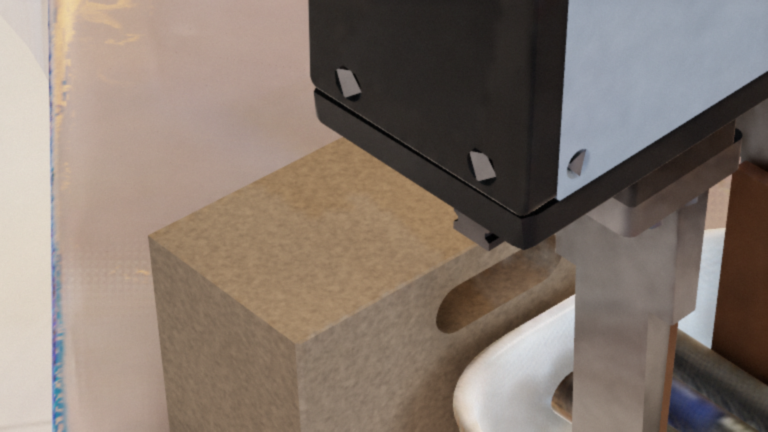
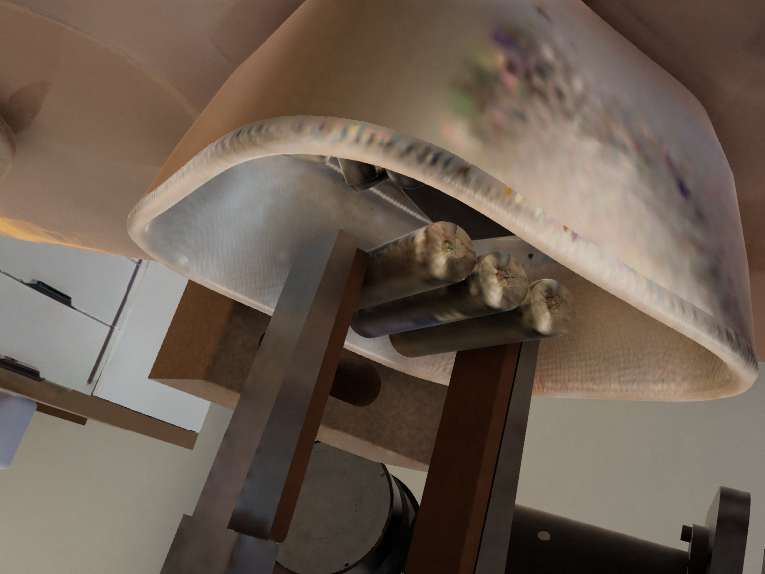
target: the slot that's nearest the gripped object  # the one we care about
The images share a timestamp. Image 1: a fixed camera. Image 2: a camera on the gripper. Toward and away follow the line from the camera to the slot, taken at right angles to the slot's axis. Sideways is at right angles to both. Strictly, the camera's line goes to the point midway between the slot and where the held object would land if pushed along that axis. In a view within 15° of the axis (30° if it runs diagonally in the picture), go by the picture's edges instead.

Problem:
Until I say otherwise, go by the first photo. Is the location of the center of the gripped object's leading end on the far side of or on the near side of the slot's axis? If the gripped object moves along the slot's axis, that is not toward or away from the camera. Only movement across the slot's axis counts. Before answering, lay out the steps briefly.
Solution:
The first photo: leading end at [606, 362], slot at [500, 283]
The second photo: leading end at [365, 315], slot at [322, 366]
Let g be the gap along the axis, d the offset away from the first photo's camera, and s the offset downward in the first photo
s ≈ 1.6 mm
In the first photo it looks 24.8 mm out along the axis: 0.82 g + 0.58 d = 24.8
In the second photo it looks -10.2 mm across the axis (down is positive): -0.94 d - 0.34 s = -10.2
Solving: g = 23.0 mm, d = 10.3 mm
Final answer: far side
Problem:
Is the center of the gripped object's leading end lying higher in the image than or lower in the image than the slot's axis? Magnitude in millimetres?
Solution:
lower, 1.6 mm
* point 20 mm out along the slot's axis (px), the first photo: [574, 331]
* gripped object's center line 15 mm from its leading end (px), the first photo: [667, 402]
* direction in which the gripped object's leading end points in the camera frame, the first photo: [-0.69, -0.45, 0.57]
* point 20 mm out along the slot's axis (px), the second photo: [366, 366]
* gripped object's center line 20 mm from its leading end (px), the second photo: [420, 301]
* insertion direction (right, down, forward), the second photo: [-0.53, 0.10, 0.84]
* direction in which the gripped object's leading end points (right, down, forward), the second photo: [-0.51, 0.16, 0.84]
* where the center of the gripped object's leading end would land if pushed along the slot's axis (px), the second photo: [314, 322]
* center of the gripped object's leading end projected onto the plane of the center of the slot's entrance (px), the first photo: [521, 307]
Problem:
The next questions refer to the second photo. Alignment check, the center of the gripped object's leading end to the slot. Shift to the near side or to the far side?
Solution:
far side
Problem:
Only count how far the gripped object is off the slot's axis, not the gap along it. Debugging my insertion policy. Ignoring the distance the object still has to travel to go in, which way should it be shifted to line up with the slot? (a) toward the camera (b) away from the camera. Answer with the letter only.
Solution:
b
